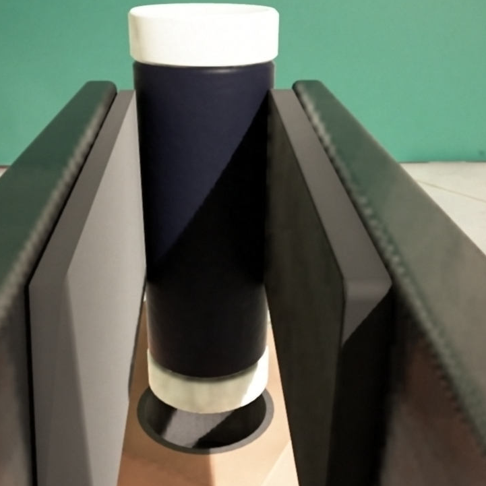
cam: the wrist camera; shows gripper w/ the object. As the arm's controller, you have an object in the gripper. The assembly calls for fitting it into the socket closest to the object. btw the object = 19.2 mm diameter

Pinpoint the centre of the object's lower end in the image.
(208, 377)
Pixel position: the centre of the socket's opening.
(205, 406)
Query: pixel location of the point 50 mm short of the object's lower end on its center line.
(204, 64)
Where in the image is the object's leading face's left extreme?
(149, 379)
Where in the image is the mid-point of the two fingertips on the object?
(206, 189)
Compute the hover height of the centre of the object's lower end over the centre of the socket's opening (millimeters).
7.5 mm
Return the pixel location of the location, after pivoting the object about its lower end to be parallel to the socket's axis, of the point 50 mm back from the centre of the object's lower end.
(206, 65)
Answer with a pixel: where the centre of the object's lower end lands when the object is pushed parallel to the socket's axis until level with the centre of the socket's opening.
(208, 414)
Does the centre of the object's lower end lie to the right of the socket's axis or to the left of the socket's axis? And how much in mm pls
right, 0.4 mm
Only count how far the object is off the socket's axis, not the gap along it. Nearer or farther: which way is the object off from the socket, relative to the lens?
Nearer
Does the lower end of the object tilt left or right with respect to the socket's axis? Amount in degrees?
0°
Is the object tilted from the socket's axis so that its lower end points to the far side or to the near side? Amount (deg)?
near side, 1°
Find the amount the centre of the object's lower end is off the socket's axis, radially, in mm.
2.1 mm
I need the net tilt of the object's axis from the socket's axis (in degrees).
1°
